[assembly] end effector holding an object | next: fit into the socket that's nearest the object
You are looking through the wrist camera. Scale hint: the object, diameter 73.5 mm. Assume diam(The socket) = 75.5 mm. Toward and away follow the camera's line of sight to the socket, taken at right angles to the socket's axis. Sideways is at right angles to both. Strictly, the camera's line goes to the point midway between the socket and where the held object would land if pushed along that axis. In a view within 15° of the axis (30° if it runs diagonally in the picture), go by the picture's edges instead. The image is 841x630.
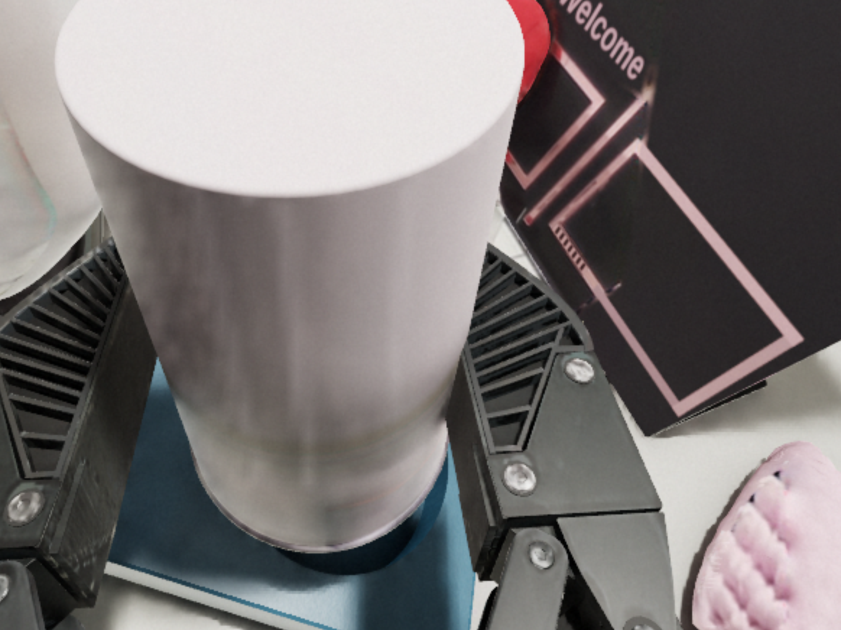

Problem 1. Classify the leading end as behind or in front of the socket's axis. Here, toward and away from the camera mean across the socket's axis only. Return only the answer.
in front

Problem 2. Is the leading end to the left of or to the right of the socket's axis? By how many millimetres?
left, 11.8 mm

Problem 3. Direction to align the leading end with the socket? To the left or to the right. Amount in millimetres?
right, 11.8 mm

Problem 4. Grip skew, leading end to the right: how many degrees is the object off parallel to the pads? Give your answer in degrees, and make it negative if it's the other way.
-0.5

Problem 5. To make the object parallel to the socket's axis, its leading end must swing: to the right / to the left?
left

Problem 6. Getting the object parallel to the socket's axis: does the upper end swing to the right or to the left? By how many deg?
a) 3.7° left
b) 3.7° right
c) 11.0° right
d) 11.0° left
c

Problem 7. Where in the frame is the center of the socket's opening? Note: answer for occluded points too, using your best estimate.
[342, 447]

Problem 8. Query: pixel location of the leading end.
[320, 409]

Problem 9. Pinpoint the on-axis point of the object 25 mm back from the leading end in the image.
[317, 370]

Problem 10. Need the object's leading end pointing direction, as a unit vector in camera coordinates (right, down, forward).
[-0.02, 0.60, 0.80]

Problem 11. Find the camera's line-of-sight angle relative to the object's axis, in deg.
21.9°

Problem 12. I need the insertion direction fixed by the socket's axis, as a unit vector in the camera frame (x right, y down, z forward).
[-0.23, 0.57, 0.78]

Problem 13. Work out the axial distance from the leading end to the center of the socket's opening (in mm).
36.3 mm

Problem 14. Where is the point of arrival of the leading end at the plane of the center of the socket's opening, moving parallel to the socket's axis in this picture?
[300, 448]

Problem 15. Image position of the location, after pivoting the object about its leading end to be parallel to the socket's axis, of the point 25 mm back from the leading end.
[338, 372]

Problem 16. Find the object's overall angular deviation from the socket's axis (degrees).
12.2°
